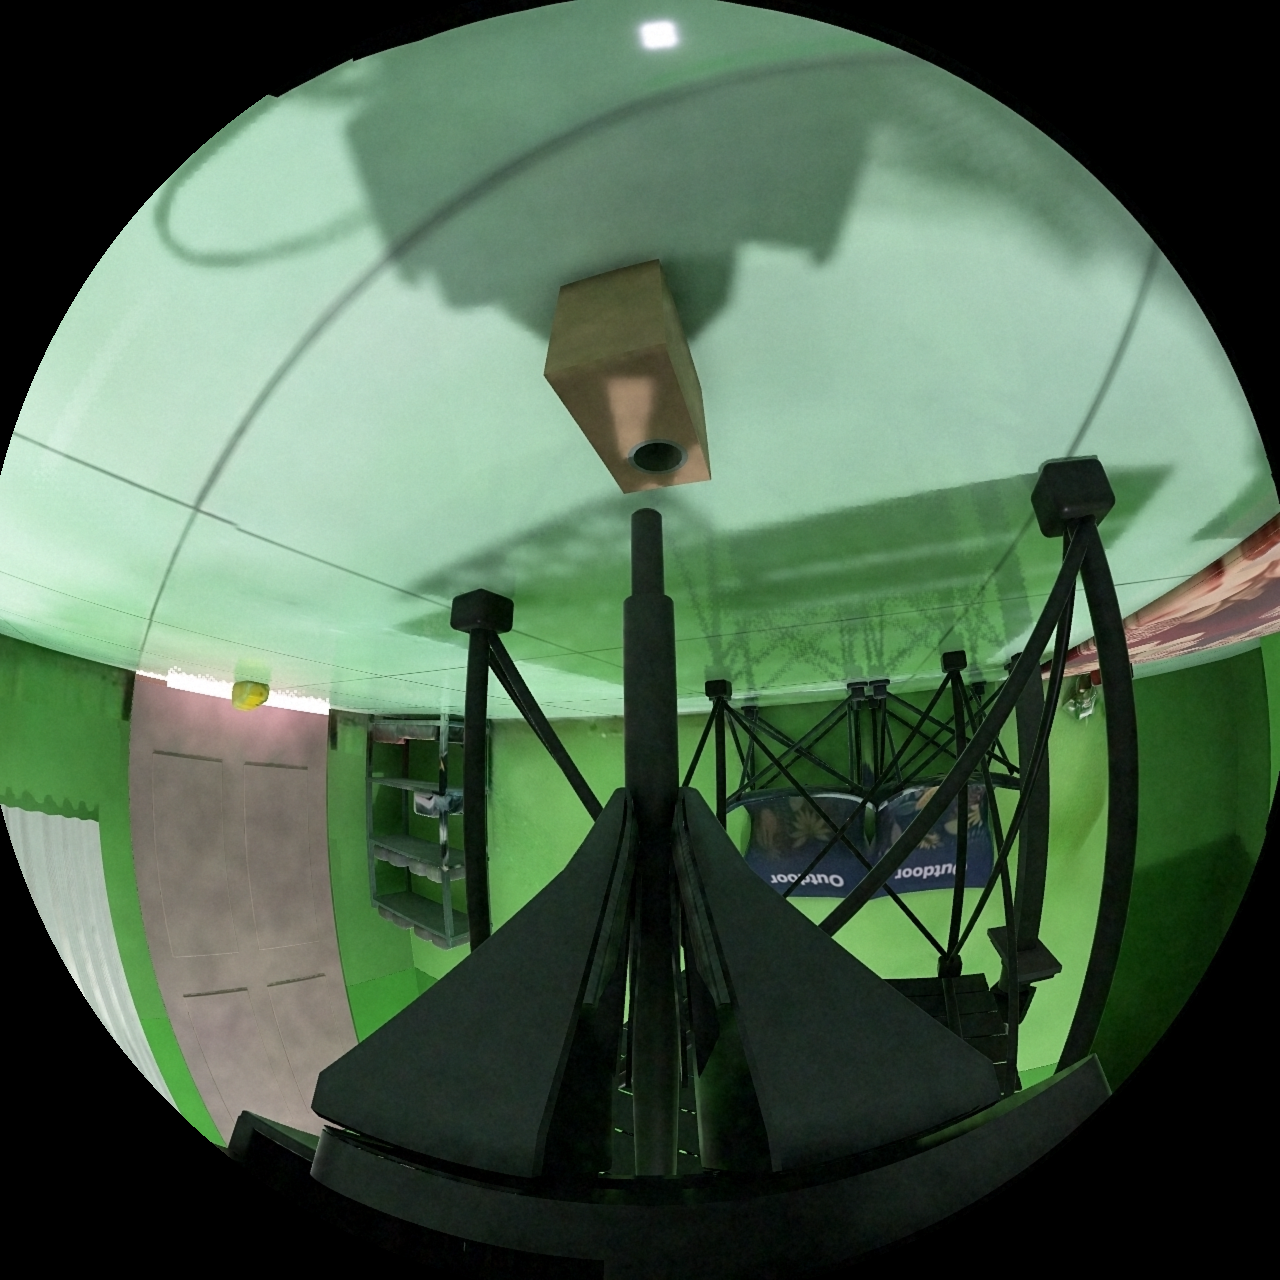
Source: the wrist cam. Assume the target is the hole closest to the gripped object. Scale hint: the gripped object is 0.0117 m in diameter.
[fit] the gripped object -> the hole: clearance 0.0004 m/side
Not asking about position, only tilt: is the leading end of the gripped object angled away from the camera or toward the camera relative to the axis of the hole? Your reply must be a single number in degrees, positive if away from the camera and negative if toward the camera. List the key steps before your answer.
If it were straight, the gripped object would be seen about 60° from end-on
It's seen about 61° from end-on
Its tail end leans 61 - 60 = 1° away from the camera, so its leading end points toward the camera
Answer: -1

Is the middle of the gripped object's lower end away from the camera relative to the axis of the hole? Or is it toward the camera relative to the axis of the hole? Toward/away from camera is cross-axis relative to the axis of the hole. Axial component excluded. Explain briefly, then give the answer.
Leading end at (646, 514), hole at (657, 457)
Gap along the axis ≈ 15.6 mm
Pushed straight in, it lands at (645, 464)
Its miss has a component of 6.4 px away from the camera
Scale that way ≈ 2.22 px/mm
Offset = 6.4 / 2.22 = 2.9 mm
Answer: away

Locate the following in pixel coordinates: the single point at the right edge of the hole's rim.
(682, 457)

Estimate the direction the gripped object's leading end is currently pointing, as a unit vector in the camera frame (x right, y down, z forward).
[-0.02, -0.97, 0.23]

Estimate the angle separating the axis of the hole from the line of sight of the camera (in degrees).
53°

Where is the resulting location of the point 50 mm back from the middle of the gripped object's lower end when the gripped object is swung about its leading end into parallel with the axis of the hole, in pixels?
(649, 720)
